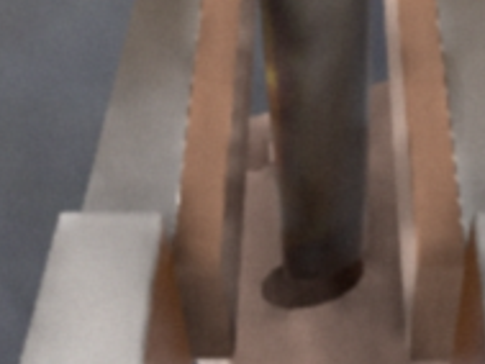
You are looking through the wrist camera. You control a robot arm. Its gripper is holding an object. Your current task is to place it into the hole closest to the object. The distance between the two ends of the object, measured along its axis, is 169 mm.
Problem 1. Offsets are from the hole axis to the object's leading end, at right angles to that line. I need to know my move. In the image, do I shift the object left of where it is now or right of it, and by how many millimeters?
Left of it, 1.6 mm
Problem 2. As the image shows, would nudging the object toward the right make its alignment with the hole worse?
Yes
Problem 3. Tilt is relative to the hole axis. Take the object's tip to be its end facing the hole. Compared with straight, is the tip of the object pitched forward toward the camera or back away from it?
The tip is pitched back away from the camera.
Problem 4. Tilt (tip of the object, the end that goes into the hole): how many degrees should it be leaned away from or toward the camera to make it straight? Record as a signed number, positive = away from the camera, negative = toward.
-11°
